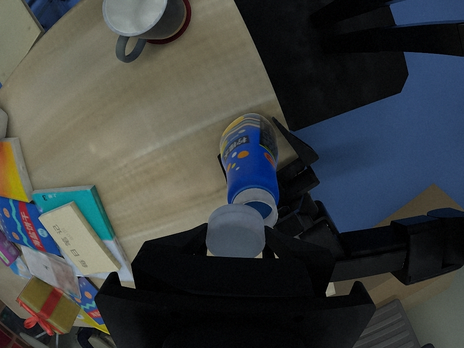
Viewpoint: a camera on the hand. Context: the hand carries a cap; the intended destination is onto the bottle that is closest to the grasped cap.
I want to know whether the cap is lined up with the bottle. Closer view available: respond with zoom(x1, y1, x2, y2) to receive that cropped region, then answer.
zoom(170, 140, 320, 290)
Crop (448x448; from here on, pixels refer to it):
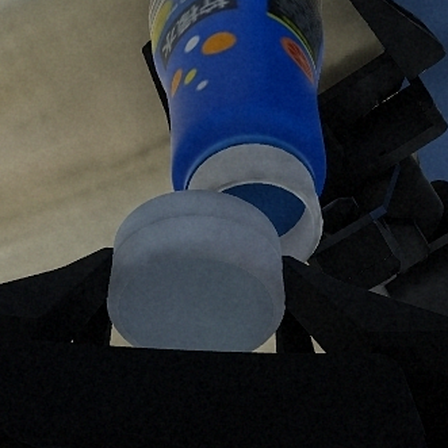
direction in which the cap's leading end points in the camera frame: [0.03, -0.51, 0.86]
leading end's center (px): [197, 253]
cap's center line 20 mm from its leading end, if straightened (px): [195, 308]
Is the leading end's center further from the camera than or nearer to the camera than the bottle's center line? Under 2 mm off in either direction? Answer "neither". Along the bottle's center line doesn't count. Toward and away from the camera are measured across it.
neither
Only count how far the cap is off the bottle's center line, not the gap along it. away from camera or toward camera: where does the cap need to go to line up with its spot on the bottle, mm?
toward camera, 1.3 mm
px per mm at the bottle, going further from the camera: 3.2
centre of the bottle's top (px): [253, 233]
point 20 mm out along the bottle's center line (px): [257, 285]
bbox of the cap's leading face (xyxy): [114, 187, 280, 309]
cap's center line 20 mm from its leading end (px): [195, 313]
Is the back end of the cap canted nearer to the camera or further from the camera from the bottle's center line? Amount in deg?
further, 4.6 degrees
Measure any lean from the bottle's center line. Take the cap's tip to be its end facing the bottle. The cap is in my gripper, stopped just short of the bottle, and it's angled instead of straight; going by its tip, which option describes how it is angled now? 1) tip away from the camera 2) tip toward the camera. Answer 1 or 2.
2
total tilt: 4.6 degrees
